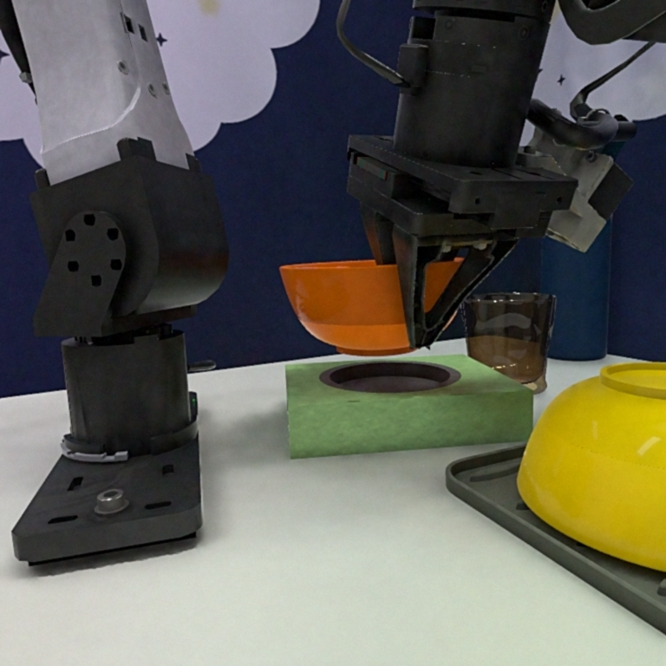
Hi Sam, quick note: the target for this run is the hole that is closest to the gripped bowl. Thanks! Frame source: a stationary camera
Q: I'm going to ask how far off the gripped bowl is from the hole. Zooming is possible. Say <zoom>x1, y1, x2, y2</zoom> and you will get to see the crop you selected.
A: <zoom>230, 190, 520, 480</zoom>
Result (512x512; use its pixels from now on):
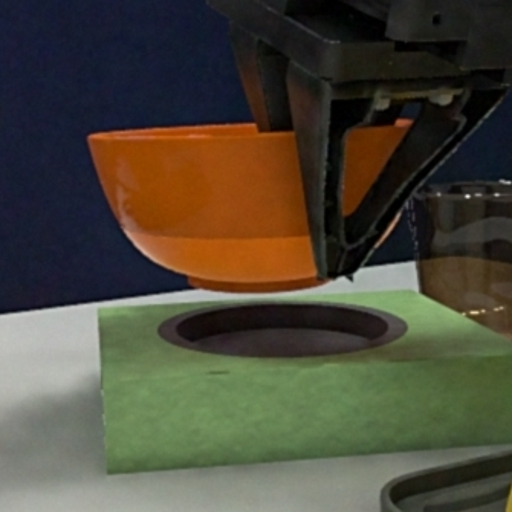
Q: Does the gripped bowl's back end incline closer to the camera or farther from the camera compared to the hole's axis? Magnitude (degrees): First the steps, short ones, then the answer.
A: If it were straight, the gripped bowl would be seen about 80° from end-on
It's seen about 79° from end-on
Its back end leans 80 - 79 = 1° closer to the camera, so its lower end points farther from the camera
Answer: 1° closer
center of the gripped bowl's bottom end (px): (260, 278)
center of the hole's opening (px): (280, 325)
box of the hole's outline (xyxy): [176, 303, 388, 352]
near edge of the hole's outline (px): (282, 352)
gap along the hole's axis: 23.2 mm
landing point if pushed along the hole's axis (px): (261, 341)
